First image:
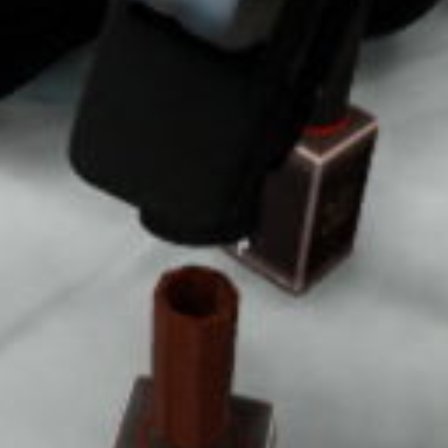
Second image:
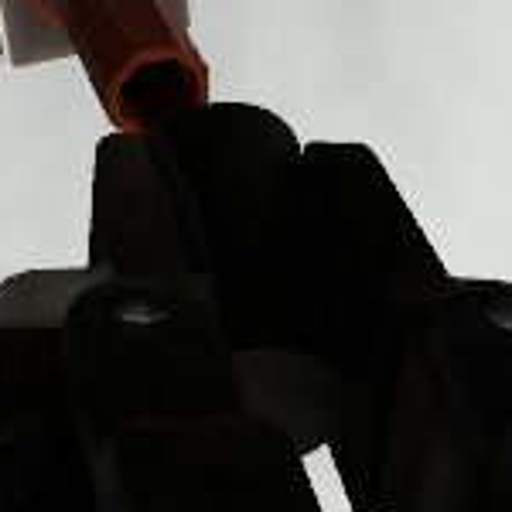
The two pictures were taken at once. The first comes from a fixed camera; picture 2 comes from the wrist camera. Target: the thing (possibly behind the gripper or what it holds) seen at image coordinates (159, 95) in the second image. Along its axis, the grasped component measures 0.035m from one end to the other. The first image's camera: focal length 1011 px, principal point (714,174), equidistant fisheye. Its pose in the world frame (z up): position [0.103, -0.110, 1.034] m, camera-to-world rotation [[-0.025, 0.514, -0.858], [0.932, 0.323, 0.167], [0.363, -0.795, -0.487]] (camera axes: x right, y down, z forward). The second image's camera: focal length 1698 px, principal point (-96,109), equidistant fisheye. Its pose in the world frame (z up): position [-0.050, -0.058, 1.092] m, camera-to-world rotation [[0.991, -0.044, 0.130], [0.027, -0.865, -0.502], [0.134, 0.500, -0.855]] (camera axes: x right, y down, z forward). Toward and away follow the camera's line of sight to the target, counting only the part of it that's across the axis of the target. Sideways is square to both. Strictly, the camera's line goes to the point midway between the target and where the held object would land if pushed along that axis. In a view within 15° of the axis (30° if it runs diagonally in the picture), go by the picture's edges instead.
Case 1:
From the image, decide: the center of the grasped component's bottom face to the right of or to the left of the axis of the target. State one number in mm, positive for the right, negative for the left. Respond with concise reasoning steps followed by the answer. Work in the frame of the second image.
Leading end at (222,162), target at (159,95)
Gap along the axis ≈ 16.1 mm
Pushed straight on, it lands at (180,87)
Its miss has a component of 22.7 px to the right
Scale that way ≈ 8.86 px/mm
Offset = 22.7 / 8.86 = 2.6 mm
Final answer: 2.6
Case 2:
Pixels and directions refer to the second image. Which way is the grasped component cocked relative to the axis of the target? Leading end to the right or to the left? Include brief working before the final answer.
Leading end at (222,162)
30 mm back along its center line: (254,373)
If it were straight, that would be at (315,336)
The difference has a component of 71.6 px to the left
At about 10.95 px/mm, that's 71.6 / 10.95 = 6.5 mm
Its tail end leans asin(6.5 / 30) = 13° that way, so its leading end points to the right
Final answer: Right
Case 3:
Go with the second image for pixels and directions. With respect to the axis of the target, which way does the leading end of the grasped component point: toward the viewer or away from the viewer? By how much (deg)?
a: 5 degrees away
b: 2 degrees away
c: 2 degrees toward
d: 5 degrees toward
c
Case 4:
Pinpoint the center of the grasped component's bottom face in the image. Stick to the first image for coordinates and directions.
(201,217)
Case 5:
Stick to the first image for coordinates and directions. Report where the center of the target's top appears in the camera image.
(196,294)
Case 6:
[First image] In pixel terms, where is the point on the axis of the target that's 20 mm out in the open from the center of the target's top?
(205,180)
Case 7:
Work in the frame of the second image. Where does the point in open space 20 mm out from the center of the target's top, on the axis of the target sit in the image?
(209,192)
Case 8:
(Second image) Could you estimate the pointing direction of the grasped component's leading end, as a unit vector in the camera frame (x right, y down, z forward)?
[0.04, -0.62, 0.78]
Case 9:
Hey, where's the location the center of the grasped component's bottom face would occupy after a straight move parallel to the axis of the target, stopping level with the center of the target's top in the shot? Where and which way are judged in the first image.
(195,307)
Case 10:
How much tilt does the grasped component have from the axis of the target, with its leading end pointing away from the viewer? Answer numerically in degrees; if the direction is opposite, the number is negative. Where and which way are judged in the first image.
-12
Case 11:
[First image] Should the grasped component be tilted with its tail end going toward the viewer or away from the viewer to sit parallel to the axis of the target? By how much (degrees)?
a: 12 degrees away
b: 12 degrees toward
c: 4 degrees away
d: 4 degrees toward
b
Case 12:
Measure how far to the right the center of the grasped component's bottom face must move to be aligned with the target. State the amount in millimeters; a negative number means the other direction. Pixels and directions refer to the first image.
0.1
